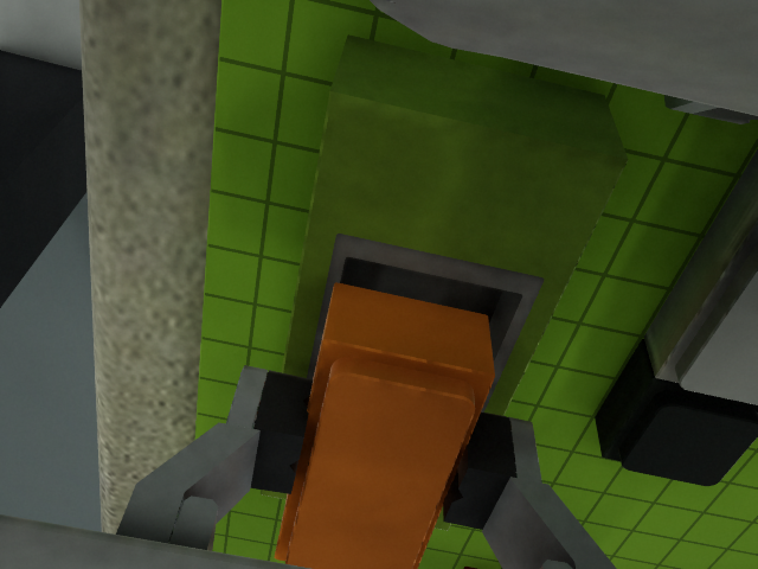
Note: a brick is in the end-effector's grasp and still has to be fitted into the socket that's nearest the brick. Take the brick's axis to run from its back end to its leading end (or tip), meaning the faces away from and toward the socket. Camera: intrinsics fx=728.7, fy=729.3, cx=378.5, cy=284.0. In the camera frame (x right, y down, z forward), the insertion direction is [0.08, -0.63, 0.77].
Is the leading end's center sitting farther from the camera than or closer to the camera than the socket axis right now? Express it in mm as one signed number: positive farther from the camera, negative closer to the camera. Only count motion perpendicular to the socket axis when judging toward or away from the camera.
+2.2
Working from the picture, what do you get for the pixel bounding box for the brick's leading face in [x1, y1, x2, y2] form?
[287, 281, 488, 517]
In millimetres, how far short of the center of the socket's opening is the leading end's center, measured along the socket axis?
5.6 mm
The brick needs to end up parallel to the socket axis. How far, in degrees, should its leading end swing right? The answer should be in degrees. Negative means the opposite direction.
+1.1
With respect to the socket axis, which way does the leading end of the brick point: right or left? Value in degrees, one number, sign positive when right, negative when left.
-1.1
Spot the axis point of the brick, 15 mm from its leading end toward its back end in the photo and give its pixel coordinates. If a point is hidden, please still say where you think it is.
(373, 462)
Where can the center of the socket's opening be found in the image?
(397, 389)
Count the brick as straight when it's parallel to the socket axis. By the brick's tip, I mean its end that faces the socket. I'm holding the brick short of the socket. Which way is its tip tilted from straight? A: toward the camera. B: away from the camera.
B
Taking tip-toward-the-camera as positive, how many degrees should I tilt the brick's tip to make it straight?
6.3 degrees
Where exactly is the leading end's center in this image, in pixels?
(378, 412)
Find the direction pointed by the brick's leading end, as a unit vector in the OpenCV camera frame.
[0.06, -0.54, 0.84]
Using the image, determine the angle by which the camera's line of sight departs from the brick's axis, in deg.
42.9
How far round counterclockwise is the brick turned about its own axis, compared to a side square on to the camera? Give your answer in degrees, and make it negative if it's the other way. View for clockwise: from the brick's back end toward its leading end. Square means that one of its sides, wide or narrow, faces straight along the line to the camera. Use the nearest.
-8.8
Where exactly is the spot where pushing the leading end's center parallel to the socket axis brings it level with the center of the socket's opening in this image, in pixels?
(380, 394)
